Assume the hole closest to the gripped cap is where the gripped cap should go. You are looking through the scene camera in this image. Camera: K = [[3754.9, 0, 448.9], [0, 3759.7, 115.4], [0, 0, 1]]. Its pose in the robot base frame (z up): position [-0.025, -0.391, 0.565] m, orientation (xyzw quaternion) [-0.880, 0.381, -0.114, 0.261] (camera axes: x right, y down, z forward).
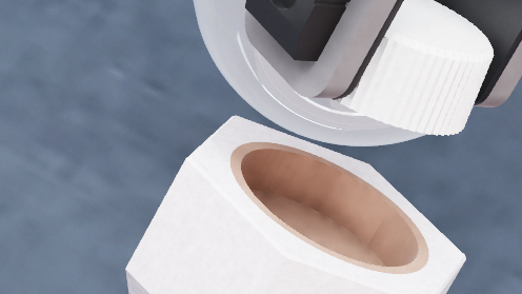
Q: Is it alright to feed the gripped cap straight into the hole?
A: No. Tilt the gripped cap's rear end 6.4° right and 3.7° toward the camera, pivoting on its leading end. Shift the gripped cap 2.9 mm right and 4.6 mm away from the camera. Then slide it straight in.

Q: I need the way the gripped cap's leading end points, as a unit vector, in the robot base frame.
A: [-0.69, -0.13, -0.71]

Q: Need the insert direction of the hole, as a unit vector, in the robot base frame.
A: [-0.69, 0.00, -0.73]

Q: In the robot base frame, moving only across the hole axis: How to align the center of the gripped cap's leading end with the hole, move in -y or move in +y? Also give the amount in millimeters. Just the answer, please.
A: 0.7 mm -y
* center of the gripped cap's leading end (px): (375, 90)
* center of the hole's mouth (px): (330, 207)
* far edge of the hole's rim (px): (347, 175)
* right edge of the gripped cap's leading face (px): (463, 128)
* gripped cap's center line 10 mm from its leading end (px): (399, 35)
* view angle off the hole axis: 68.2°
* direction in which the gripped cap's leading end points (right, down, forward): [-0.38, 0.88, 0.28]
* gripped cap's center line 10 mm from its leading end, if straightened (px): (404, 39)
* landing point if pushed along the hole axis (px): (309, 207)
